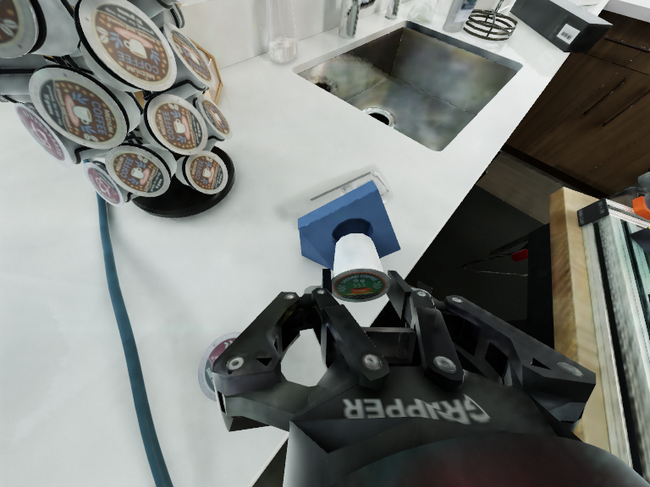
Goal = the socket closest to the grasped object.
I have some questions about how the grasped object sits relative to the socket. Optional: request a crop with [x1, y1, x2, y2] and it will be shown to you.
[310, 200, 410, 300]
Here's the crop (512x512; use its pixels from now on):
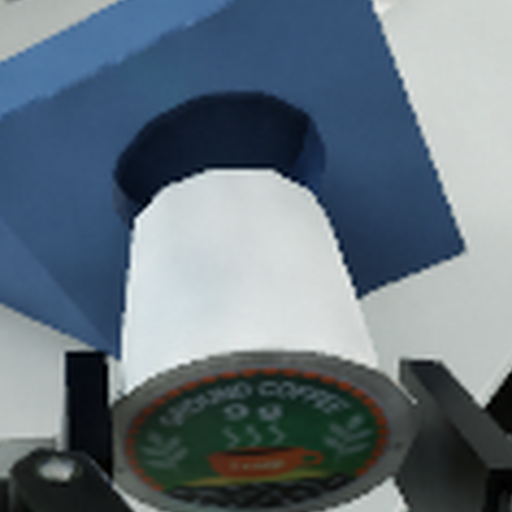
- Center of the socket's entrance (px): (219, 179)
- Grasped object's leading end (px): (228, 236)
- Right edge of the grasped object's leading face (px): (327, 216)
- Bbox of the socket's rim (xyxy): [113, 92, 327, 255]
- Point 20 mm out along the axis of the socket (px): (243, 256)
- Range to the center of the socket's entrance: 18.8 cm
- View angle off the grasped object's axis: 47°
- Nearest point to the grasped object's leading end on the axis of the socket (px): (222, 190)
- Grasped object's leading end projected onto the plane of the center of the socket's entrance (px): (225, 225)

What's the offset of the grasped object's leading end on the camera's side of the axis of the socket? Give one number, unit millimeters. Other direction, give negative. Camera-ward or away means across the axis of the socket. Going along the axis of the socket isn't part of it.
-12.0

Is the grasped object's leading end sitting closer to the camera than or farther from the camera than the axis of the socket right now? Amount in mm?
Farther, 12.0 mm

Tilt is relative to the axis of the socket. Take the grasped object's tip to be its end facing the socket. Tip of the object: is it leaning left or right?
Right.
